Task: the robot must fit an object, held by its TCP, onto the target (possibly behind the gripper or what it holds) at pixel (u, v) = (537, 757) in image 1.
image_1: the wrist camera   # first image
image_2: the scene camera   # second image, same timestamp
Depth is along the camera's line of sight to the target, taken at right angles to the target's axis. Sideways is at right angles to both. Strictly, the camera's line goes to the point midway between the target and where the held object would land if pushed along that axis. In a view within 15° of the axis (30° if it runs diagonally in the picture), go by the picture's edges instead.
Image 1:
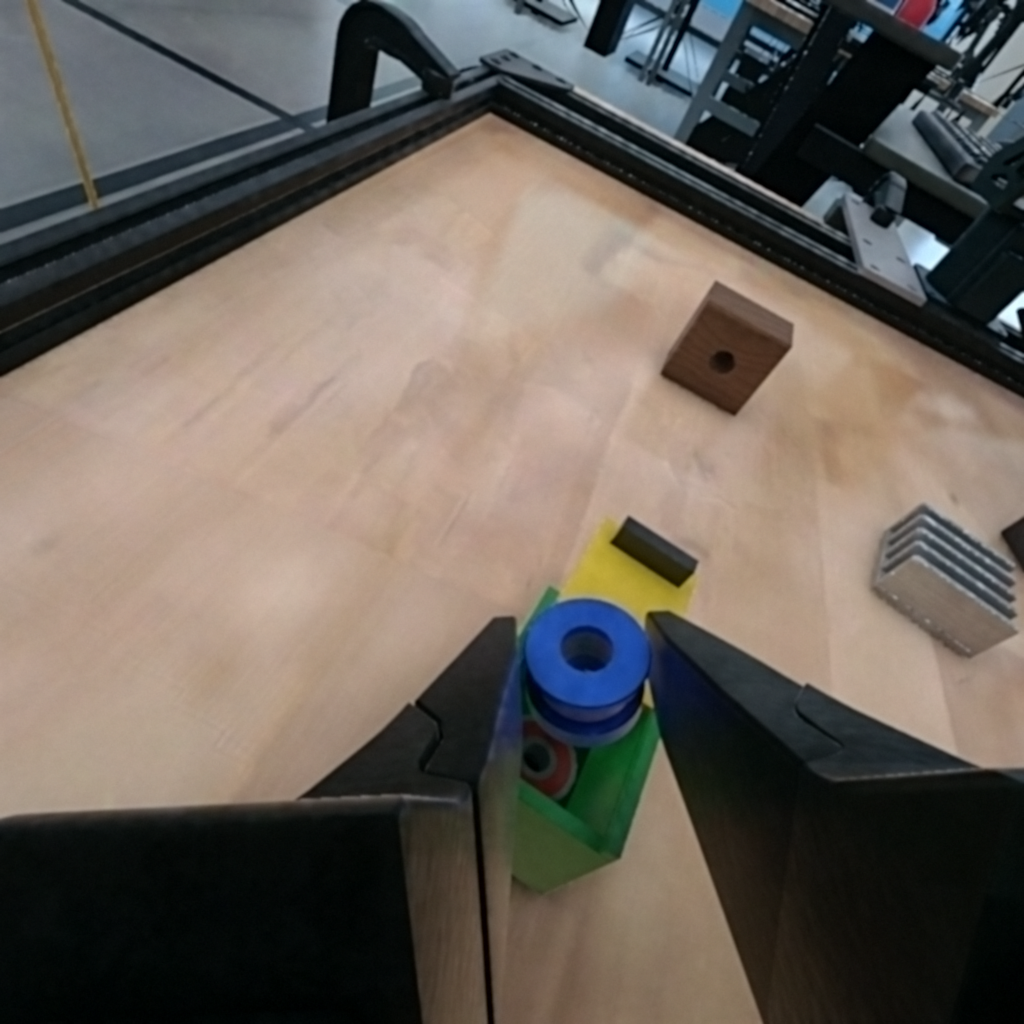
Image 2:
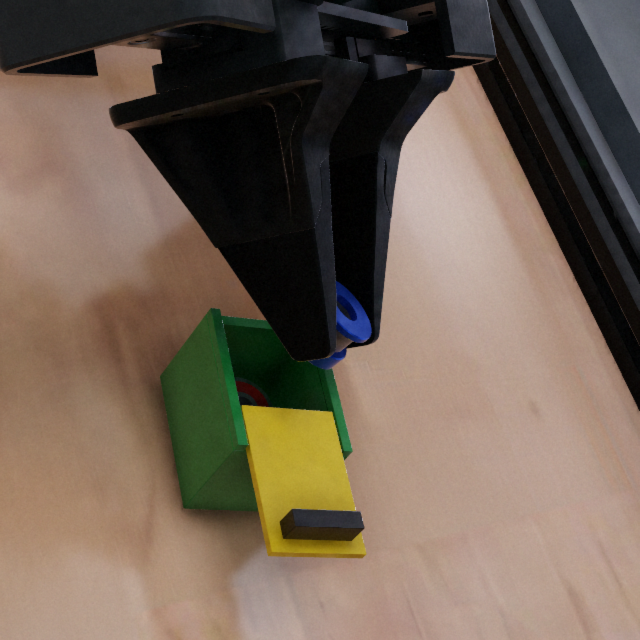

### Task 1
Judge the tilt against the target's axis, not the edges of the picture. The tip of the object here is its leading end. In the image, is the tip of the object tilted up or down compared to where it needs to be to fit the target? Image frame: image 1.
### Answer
down

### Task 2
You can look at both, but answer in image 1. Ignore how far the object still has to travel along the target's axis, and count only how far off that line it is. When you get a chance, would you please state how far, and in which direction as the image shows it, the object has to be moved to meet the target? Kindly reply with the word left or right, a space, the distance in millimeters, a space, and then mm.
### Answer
right 4 mm

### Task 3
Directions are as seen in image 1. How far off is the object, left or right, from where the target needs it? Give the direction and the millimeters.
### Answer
4 mm left

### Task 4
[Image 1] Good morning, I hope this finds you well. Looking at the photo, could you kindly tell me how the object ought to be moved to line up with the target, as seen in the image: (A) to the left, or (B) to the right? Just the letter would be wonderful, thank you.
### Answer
B

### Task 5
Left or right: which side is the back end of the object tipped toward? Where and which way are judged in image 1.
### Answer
Left
